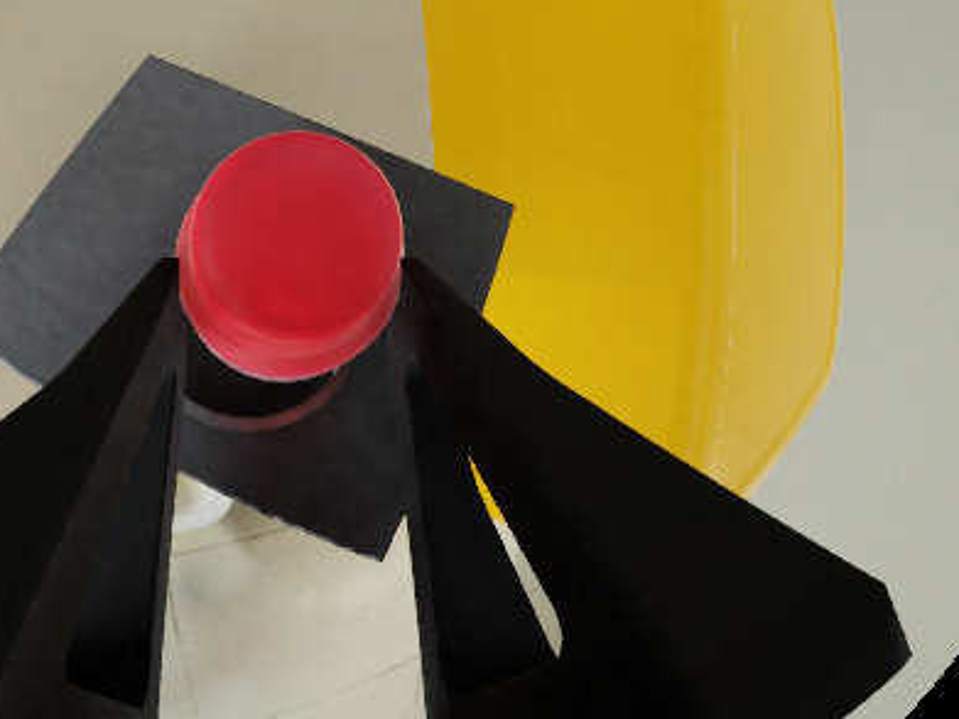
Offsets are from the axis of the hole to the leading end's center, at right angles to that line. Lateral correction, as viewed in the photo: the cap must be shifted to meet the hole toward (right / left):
Left
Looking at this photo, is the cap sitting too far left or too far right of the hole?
It's sitting too far right.
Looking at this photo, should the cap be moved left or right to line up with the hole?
It should be moved left.
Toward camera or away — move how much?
5.3 mm toward the camera.
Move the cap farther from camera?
No
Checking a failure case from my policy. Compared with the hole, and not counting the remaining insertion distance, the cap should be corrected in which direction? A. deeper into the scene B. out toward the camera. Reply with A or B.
B
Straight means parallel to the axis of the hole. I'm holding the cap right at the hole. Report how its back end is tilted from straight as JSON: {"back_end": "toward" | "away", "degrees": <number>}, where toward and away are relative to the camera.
{"back_end": "toward", "degrees": 8}
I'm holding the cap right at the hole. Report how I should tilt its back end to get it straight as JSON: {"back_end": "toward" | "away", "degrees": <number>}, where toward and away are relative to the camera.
{"back_end": "away", "degrees": 8}
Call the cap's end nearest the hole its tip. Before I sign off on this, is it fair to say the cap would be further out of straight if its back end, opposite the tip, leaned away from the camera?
No
